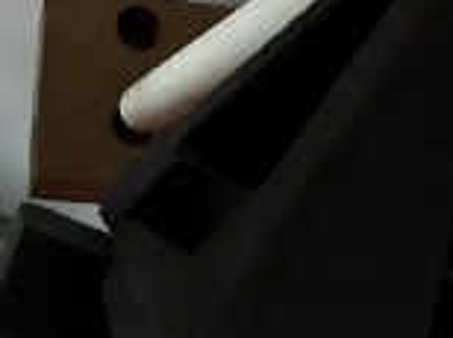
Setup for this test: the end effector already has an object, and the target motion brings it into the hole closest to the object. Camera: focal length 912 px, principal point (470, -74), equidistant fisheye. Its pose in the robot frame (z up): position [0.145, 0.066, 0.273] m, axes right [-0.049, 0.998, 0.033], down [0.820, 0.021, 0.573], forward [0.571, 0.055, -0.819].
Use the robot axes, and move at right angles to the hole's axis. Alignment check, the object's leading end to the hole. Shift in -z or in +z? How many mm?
0.0 mm

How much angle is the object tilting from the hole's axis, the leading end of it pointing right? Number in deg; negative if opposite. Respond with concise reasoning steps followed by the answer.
Leading end at (142, 108)
50 mm back along its center line: (194, 76)
If it were straight, that would be at (176, 53)
The difference has a component of 21.4 px right
At about 3.69 px/mm, that's 21.4 / 3.69 = 5.8 mm
Its tail end leans asin(5.8 / 50) = 7° that way, so its leading end points left
So: -7

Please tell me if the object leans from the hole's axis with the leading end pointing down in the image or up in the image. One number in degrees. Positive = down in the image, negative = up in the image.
-6

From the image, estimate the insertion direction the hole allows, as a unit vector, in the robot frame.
[0.82, -0.44, -0.36]

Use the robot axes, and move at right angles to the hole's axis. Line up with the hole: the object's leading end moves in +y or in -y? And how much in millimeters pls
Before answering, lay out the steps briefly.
Move right ≈ 0.6 mm, along [0.41, 0.90, -0.16]
Move down in the image ≈ 0.1 mm, along [0.39, -0.01, 0.92]
y: 0.6 × 0.9 + 0.1 × -0.01 = 0.5 mm
So: 0.5 mm +y

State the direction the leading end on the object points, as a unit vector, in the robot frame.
[0.73, -0.54, -0.42]

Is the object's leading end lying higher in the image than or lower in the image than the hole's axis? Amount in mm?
0.1 mm higher
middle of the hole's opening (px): (135, 122)
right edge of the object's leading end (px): (165, 114)
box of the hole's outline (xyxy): [111, 98, 159, 146]
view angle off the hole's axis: 19 degrees
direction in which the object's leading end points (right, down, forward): [-0.59, 0.34, 0.73]

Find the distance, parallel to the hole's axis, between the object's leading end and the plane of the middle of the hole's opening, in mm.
Unclear at this size: roughly 4 to 35 mm. A closer look would help.
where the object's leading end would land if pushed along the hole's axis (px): (134, 121)
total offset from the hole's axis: 0.6 mm
